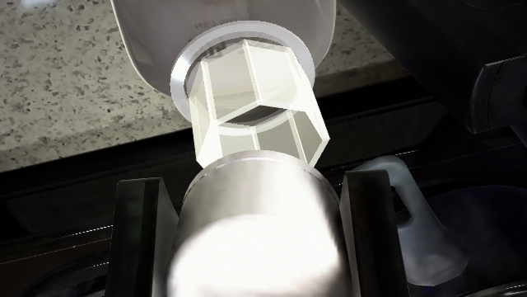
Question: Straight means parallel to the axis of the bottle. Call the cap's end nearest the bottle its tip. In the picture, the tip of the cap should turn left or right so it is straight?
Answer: left
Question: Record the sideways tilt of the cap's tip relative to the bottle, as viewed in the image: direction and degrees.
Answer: Right, 8°
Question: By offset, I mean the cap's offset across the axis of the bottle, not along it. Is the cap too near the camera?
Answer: No
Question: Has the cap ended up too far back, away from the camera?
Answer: Yes
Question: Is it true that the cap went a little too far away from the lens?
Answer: Yes
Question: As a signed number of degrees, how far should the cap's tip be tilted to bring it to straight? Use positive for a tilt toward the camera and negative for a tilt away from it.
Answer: +22°
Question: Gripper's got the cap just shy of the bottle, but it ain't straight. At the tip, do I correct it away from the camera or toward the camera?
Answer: Toward
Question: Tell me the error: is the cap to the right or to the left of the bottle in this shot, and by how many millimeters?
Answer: To the left, 3.7 millimeters
